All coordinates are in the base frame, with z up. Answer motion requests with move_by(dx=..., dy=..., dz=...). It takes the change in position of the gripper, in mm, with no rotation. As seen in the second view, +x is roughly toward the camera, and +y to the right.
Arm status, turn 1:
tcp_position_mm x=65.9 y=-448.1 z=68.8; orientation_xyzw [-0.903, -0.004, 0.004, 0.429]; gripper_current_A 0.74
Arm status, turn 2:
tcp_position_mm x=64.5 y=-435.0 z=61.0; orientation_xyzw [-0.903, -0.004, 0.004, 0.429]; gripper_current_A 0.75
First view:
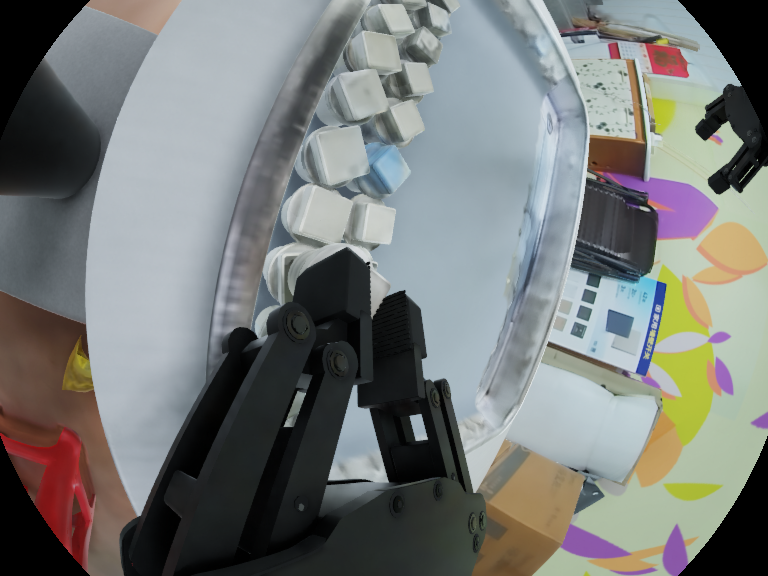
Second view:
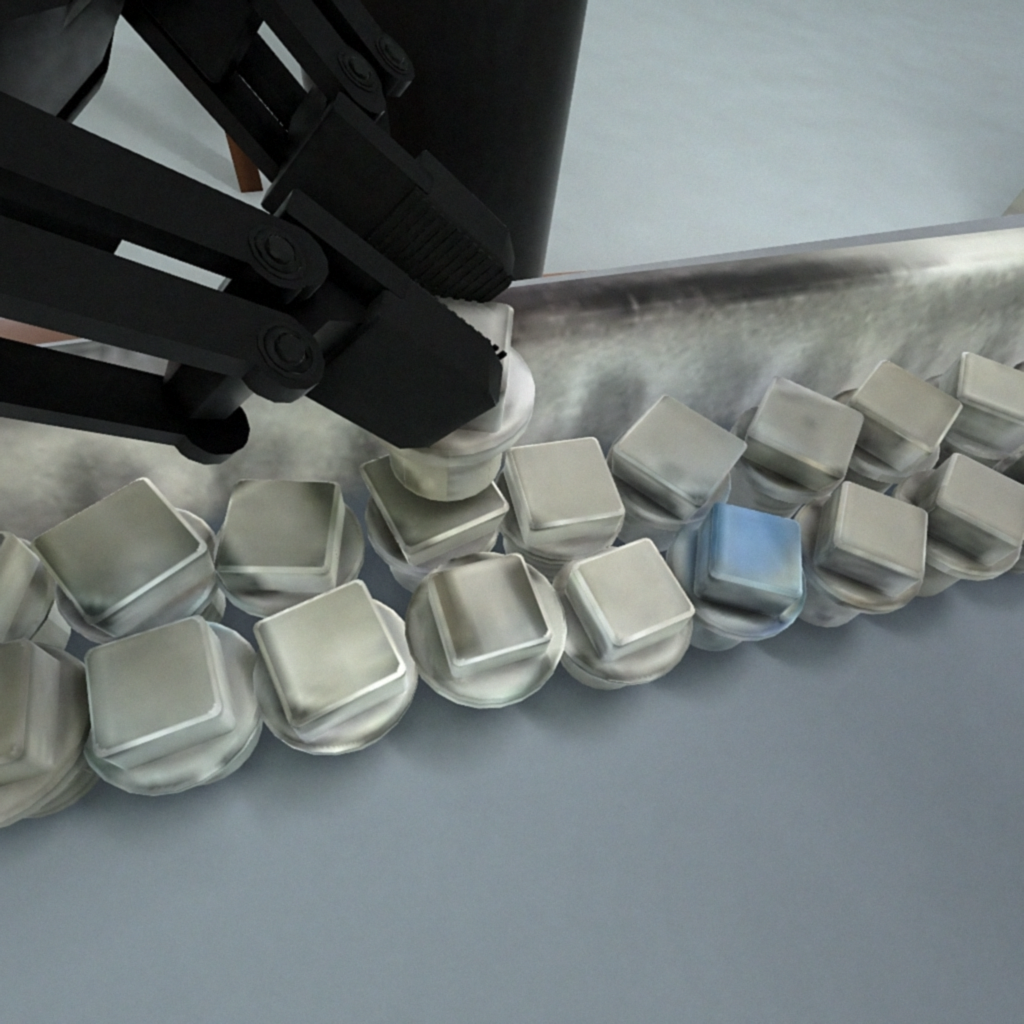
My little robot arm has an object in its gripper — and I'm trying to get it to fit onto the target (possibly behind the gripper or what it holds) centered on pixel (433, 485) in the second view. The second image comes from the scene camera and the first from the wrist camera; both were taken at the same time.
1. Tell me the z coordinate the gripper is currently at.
61.0
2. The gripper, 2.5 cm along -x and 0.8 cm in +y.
move_by(dx=-25.0, dy=8.0, dz=0.0)
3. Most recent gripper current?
0.75 A
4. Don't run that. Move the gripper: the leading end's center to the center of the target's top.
move_by(dx=2.7, dy=-1.7, dz=-5.0)
